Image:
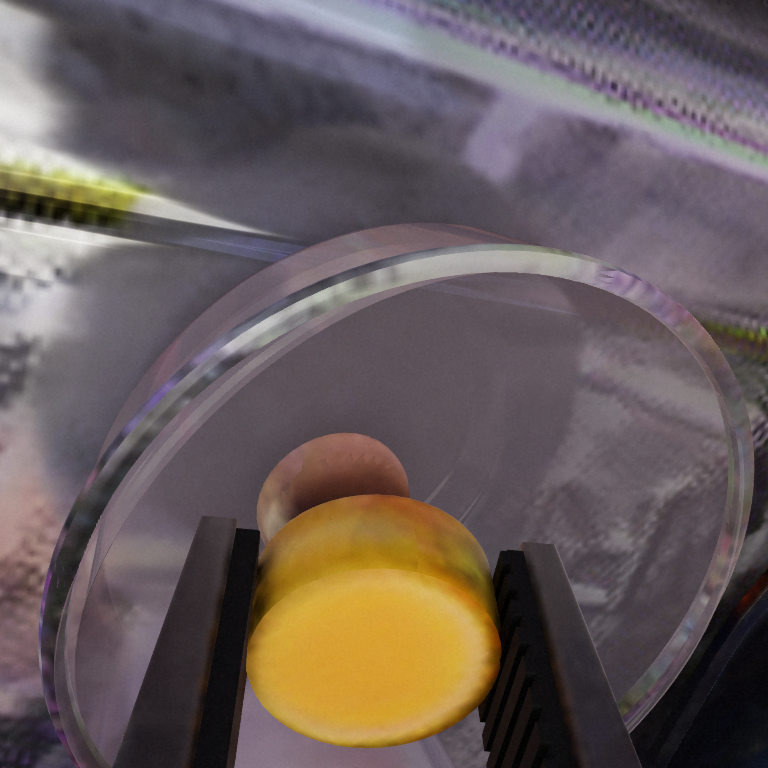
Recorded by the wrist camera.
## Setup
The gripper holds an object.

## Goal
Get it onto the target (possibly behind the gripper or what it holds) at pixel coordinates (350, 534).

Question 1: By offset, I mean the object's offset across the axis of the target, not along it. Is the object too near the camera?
Yes

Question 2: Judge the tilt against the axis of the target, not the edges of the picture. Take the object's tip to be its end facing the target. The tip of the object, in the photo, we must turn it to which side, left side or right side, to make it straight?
left
